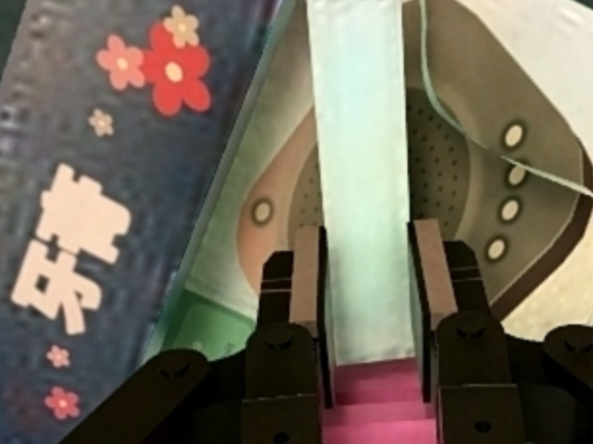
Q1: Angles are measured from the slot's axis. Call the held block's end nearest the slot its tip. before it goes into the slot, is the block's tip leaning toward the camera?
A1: no
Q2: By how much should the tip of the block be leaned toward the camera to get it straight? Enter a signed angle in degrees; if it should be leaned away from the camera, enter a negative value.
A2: 6°
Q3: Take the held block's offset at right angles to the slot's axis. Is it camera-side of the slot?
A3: No.
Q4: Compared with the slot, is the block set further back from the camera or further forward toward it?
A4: Further back
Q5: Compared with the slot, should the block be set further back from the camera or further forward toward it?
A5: Further forward
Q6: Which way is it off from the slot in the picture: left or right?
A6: Left
